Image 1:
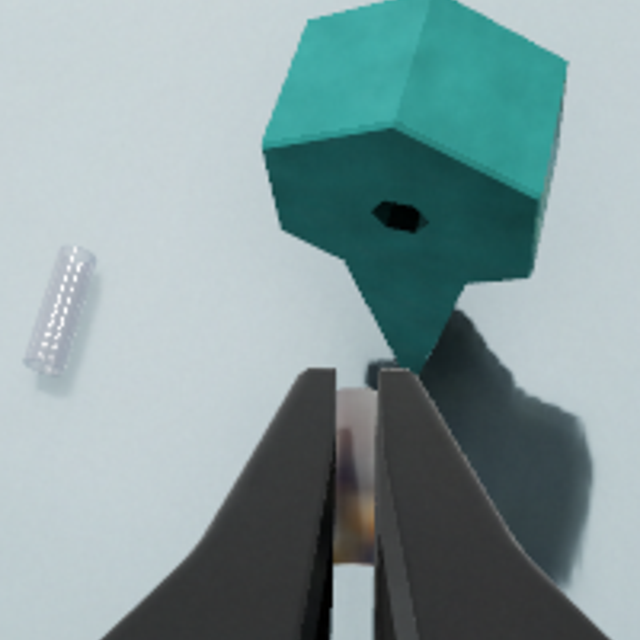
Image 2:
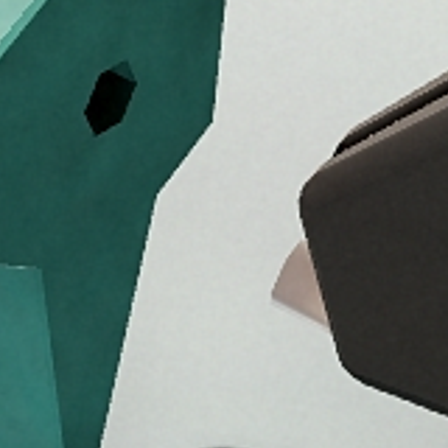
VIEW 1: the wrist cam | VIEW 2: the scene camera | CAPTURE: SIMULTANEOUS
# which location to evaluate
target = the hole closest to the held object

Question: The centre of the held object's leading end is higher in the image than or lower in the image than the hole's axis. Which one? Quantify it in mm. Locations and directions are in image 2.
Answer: Lower, 6 mm
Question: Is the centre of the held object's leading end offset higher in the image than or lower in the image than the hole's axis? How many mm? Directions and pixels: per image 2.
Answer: Lower, 6 mm
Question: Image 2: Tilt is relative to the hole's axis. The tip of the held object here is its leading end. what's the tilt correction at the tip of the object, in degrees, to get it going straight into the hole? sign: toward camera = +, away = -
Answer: -17°
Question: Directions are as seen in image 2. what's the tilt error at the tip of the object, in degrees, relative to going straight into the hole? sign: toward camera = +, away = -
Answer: +17°
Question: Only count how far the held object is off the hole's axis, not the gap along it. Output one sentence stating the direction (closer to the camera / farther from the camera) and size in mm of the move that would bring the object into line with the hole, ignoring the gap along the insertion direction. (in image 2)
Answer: Move it 4 mm closer to the camera.
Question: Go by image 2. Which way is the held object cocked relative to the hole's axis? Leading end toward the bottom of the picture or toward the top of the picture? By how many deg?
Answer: Up, 1°
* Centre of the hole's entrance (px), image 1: x=400, y=217
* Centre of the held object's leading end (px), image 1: x=357, y=392
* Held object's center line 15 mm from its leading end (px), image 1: x=352, y=546
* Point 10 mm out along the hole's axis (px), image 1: x=373, y=306
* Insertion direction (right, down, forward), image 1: [0.29, -0.74, 0.60]
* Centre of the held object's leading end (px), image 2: x=285, y=271
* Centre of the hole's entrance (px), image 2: x=110, y=98
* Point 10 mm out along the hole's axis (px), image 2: x=224, y=151
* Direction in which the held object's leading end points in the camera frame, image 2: [-0.86, -0.44, 0.25]
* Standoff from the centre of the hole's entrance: 16 mm
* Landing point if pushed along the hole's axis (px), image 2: x=101, y=180
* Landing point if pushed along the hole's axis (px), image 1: x=399, y=250
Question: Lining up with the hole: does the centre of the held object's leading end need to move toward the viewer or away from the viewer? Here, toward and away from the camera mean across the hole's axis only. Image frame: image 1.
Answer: Toward
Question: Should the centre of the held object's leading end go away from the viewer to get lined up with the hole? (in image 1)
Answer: No
